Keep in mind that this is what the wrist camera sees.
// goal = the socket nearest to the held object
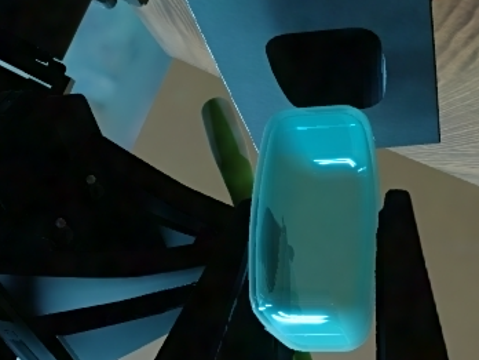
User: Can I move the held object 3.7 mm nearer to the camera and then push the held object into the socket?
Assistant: Yes. It's already straight, so go ahead.
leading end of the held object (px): (325, 135)
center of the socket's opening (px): (329, 73)
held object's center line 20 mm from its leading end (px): (320, 241)
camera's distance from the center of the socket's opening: 11.7 cm
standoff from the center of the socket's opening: 10.5 mm
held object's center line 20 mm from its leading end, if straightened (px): (322, 242)
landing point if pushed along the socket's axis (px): (327, 86)
